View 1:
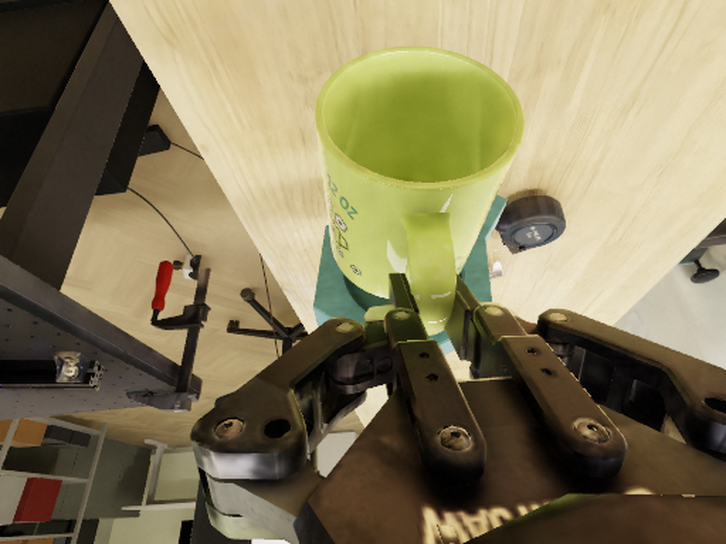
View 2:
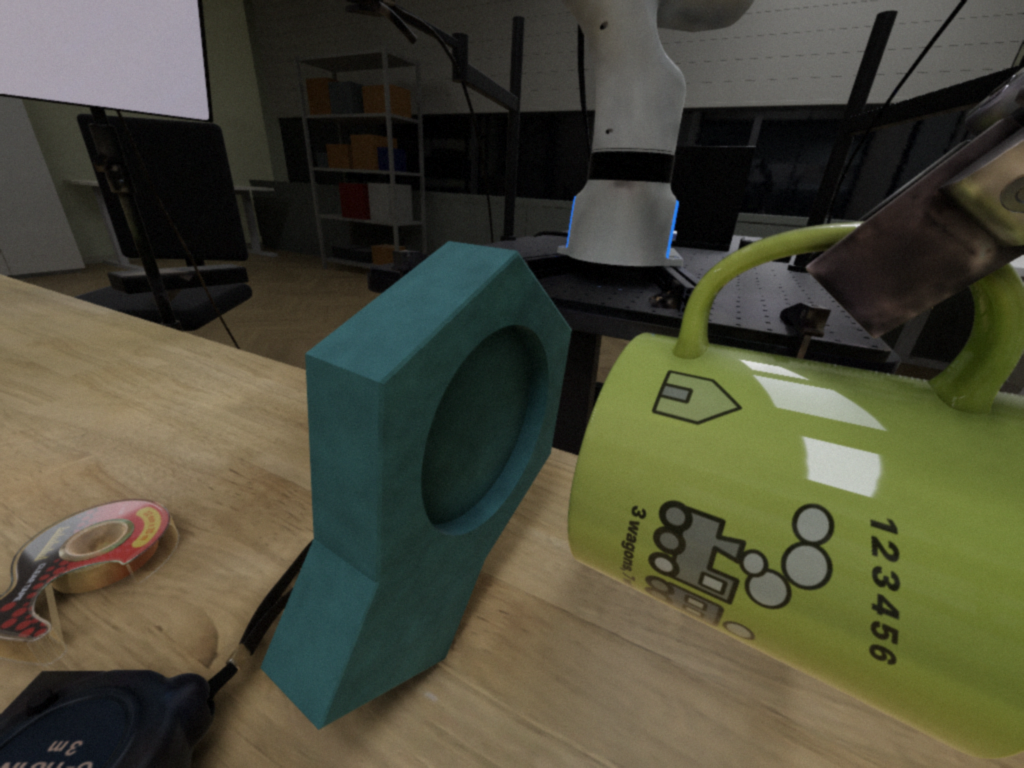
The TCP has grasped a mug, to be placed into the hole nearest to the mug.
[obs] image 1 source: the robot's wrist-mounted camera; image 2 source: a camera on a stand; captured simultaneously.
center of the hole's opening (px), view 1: (403, 268)
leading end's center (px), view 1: (399, 238)
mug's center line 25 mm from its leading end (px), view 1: (403, 214)
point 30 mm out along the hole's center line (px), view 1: (407, 244)
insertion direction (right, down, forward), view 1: [0.01, 0.52, 0.85]
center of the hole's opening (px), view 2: (497, 431)
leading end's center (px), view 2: (617, 446)
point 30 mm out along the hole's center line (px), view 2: (562, 457)
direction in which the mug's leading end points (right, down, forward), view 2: [-0.84, -0.24, 0.49]
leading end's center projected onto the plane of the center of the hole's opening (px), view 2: (508, 407)
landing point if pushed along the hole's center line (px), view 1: (394, 278)
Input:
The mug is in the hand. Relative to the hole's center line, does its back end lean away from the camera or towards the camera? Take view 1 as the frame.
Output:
towards
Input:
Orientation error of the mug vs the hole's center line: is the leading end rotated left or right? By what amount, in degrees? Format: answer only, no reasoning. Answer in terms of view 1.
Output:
1 degree left
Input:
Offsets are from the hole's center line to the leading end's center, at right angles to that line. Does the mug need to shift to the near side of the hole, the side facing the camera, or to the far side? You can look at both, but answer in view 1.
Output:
far
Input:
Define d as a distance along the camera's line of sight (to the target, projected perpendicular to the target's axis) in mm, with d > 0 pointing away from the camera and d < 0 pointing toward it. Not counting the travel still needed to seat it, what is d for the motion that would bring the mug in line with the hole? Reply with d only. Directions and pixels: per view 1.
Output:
9.5
